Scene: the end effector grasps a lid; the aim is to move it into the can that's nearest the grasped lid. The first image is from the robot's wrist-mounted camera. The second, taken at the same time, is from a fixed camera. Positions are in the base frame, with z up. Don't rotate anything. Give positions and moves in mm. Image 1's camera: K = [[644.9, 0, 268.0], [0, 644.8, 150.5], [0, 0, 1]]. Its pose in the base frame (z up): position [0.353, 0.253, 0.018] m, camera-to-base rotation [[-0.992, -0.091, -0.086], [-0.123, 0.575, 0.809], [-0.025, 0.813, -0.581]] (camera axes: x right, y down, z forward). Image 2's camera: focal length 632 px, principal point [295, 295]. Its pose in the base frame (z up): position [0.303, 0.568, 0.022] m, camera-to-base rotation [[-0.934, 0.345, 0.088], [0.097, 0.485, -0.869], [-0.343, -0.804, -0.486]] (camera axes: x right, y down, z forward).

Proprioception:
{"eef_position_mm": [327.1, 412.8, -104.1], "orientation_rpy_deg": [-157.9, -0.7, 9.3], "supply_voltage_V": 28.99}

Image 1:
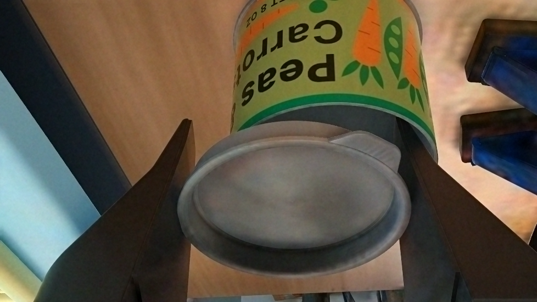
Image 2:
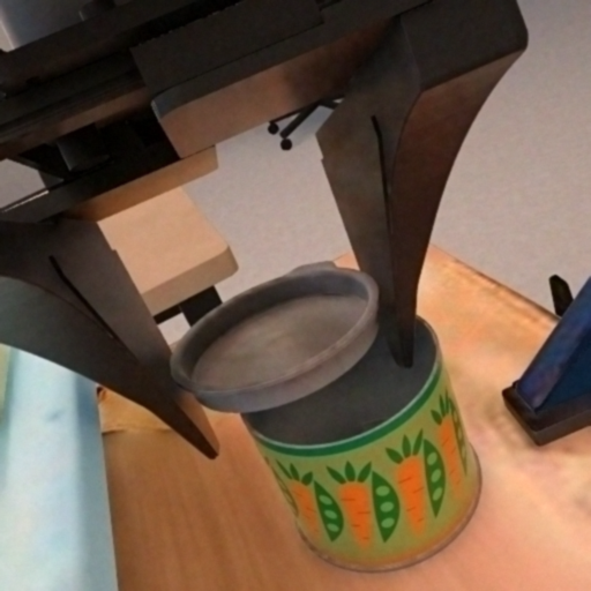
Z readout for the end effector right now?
-104.1

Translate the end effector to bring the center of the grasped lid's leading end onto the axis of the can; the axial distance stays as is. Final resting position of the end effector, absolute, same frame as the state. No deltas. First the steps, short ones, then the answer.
Now at [327.1, 412.8, -104.1]
Move by [-12.3, 2.8, 0.0]
x: 327.1 - 12.3 = 314.8
y: 412.8 + 2.8 = 415.6
z: -104.1 + 0.0 = -104.1
=> [314.8, 415.6, -104.1]
